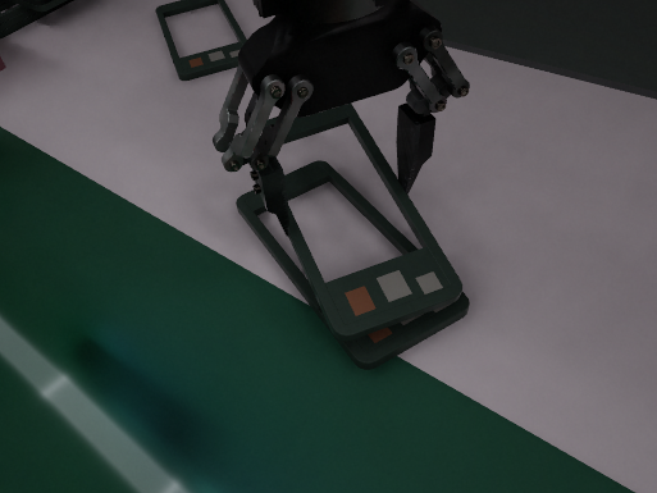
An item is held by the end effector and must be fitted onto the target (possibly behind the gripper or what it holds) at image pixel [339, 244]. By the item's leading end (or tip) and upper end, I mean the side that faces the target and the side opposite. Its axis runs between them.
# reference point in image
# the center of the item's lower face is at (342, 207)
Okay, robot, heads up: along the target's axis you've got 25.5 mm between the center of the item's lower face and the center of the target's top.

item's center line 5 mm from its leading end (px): (342, 202)
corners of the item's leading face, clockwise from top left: (242, 134), (345, 101), (466, 297), (337, 345)
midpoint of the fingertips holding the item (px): (345, 217)
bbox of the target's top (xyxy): [231, 156, 477, 368]
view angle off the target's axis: 43°
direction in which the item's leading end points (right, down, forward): [0.08, 0.52, 0.85]
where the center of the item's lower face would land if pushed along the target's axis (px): (343, 235)
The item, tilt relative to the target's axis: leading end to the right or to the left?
left
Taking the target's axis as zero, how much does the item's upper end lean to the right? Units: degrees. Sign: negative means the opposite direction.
4
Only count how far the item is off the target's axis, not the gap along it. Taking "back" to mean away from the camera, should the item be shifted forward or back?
forward
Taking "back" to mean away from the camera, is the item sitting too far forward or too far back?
too far back
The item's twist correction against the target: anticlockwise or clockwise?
The twist correction is anticlockwise.
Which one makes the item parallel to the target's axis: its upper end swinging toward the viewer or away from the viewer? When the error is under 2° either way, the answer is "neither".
away
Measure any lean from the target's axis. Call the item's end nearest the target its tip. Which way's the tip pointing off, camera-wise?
Away from the camera.
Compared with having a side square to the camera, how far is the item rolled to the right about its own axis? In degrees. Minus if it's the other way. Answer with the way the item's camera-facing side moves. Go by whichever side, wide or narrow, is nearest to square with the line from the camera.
26
